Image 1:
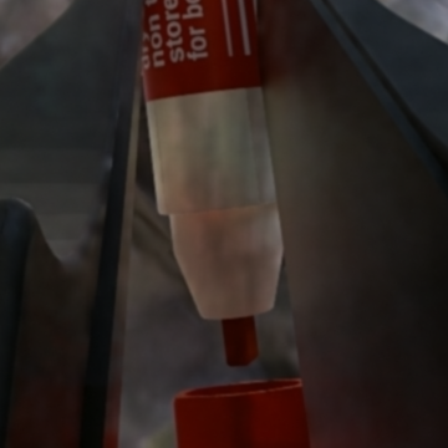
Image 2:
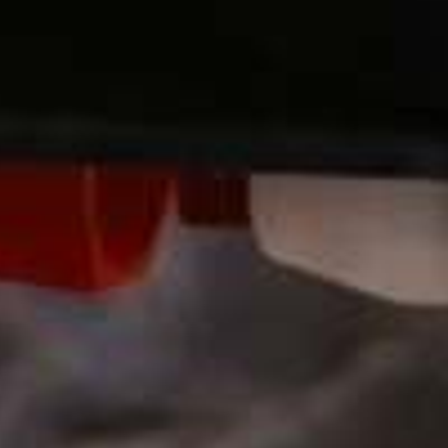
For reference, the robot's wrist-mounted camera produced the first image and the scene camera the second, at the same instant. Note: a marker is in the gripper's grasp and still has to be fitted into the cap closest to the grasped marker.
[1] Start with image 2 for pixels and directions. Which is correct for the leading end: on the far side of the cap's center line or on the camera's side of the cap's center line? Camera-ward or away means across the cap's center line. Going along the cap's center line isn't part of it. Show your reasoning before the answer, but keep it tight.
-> Image 2: leading end at x=181, y=181, cap at x=136, y=152
Image 1: leading end at x=243, y=362, cap at x=243, y=388
Let g be the gap along the axis, d the offset away from image 2's camera, and s the offset downward in image 2
s ≈ 1.4 mm
In image 2 it looks 2.9 mm out along the axis: 0.94 g + 0.34 d = 2.9
In image 1 it looks 0.3 mm across the axis (right is positive): -0.75 d + 0.67 s = 0.3
Solving: g = 2.8 mm, d = 0.9 mm
Answer: Far side
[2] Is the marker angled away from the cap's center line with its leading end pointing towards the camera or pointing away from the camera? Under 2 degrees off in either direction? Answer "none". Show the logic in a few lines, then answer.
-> If it were straight, the marker would be seen about 71° from end-on
It's seen about 67° from end-on
Its rear end leans 71 - 67 = 4° towards the camera, so its leading end points away from the camera
Answer: Away
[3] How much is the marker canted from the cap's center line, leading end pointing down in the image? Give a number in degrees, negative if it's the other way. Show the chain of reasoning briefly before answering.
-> Leading end at x=181, y=181
10 mm back along its center line: x=340, y=180
If it were straight, that would be at x=341, y=200
The difference has a component of 19.3 px up in the image
At about 17.41 px/mm, that's 19.3 / 17.41 = 1.1 mm
Its rear end leans asin(1.1 / 10) = 6° that way, so its leading end points down in the image
Answer: +6
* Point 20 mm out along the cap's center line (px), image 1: x=226, y=219
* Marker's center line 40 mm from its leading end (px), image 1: x=204, y=41
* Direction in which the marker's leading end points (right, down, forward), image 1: [0.12, 0.98, -0.17]
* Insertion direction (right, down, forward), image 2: [-0.89, -0.19, 0.41]
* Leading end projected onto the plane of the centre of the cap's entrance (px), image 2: x=138, y=176
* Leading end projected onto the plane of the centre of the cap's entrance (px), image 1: x=245, y=386
